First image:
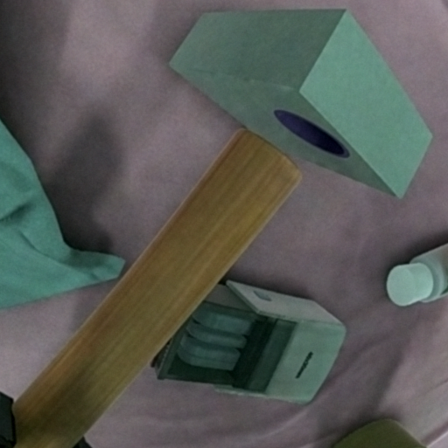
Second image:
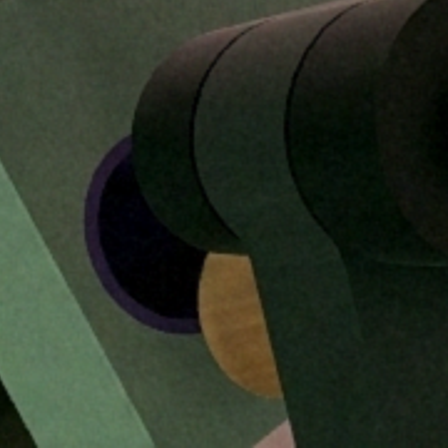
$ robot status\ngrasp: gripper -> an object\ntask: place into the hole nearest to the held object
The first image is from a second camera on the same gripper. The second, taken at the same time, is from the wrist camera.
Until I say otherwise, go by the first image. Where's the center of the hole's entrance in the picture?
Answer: (311, 134)
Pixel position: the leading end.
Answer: (272, 150)
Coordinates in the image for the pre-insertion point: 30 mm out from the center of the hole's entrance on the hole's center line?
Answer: (269, 204)
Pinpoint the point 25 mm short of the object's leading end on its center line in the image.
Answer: (226, 209)
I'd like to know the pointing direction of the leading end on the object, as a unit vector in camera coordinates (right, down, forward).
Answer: [0.62, -0.78, 0.07]
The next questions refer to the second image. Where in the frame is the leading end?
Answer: (267, 304)
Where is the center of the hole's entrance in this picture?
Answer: (181, 227)
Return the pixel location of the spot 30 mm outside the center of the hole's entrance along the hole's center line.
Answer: (293, 179)
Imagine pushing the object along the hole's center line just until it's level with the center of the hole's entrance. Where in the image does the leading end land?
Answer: (213, 322)
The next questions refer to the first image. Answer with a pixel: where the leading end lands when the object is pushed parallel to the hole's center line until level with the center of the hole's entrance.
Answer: (294, 114)
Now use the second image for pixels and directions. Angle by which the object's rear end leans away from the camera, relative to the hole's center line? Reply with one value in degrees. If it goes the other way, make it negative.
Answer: 4
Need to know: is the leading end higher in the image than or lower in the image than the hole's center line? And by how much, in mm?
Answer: 15.4 mm lower
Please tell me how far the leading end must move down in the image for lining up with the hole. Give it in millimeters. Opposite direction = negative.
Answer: -15.4
